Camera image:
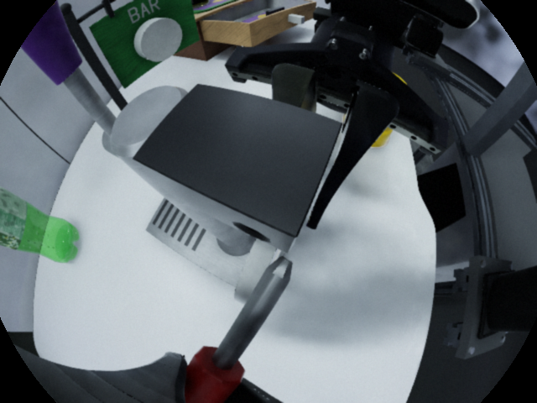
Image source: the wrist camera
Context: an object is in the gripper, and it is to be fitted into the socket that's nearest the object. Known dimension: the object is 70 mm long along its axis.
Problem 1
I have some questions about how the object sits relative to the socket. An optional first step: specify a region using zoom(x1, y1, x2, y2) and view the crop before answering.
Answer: zoom(170, 183, 390, 403)
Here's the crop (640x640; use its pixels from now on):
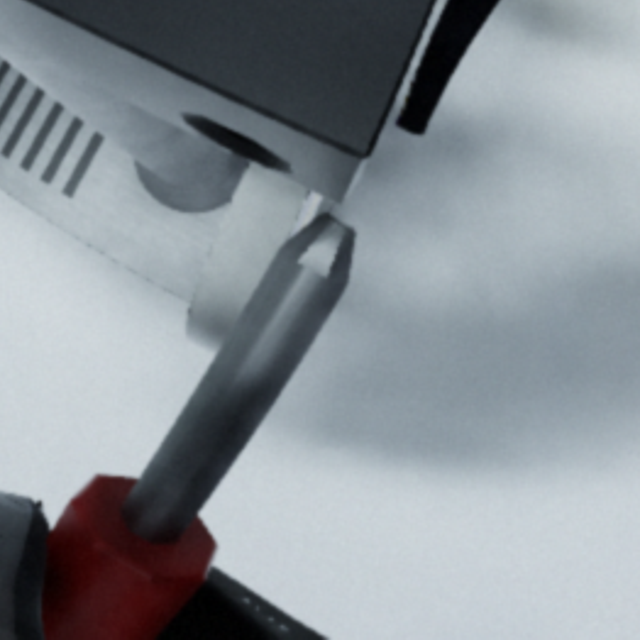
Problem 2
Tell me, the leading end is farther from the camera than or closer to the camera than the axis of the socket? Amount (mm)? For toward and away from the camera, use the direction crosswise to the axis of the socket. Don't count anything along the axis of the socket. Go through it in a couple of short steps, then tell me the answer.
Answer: Leading end at (339, 220), socket at (238, 139)
Gap along the axis ≈ 1.7 mm
Pushed straight in, it lands at (349, 200)
Its miss has a component of 7.3 px farther from the camera
Scale that way ≈ 1.97 px/mm
Offset = 7.3 / 1.97 = 3.7 mm
=> Farther, 3.7 mm
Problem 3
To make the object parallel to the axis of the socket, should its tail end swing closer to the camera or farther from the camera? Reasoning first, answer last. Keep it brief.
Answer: If it were straight, the object would be seen about 84° from end-on
It's seen about 95° from end-on
Its tail end leans 95 - 84 = 11° farther from the camera, so its leading end points closer to the camera
=> Closer
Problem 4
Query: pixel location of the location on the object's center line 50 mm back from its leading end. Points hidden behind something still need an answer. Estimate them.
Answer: (90, 604)
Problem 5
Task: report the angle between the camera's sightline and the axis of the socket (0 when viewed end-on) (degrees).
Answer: 81°
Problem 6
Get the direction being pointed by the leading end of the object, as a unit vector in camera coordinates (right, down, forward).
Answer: [0.48, -0.87, 0.11]
